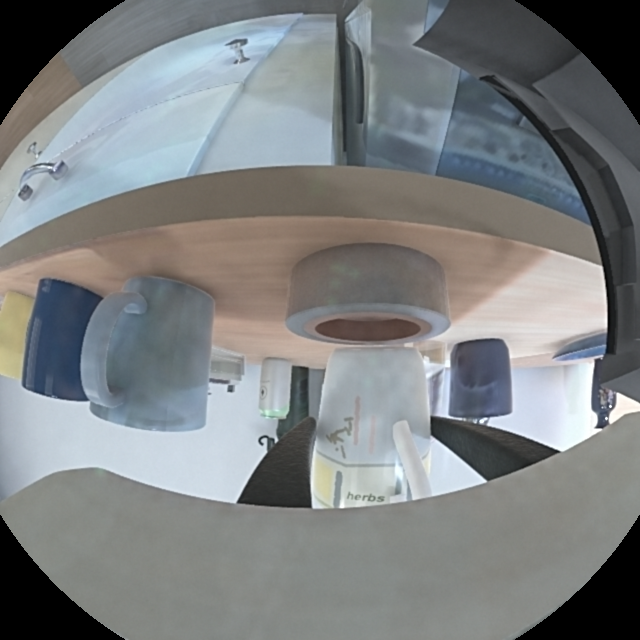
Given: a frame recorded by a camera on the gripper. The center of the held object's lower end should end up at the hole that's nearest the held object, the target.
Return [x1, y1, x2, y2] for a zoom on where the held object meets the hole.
[160, 270, 500, 610]
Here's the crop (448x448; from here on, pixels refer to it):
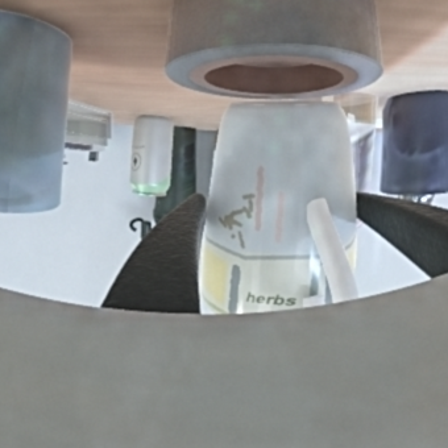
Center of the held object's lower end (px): [284, 102]
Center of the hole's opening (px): [273, 80]
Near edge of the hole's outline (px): [272, 61]
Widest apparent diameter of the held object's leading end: 111 px
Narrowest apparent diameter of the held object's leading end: 5 px
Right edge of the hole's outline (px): [342, 80]
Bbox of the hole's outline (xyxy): [203, 61, 343, 94]
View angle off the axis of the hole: 77°
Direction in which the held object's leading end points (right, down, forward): [0.00, -1.00, 0.07]
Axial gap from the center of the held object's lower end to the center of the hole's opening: 0.008 m
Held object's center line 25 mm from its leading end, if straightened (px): [283, 162]
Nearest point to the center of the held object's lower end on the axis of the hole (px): [273, 99]
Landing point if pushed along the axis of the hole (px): [284, 84]
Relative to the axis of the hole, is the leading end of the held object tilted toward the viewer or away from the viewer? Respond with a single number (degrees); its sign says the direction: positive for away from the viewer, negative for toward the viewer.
-12
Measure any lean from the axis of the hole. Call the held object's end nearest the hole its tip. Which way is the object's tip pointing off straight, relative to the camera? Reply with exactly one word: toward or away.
toward
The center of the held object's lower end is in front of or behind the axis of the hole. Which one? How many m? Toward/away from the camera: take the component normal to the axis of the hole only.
Hard to tell from this view: probably between 0.006 m behind and 0.016 m behind. I'd look again from closer, or from another side.
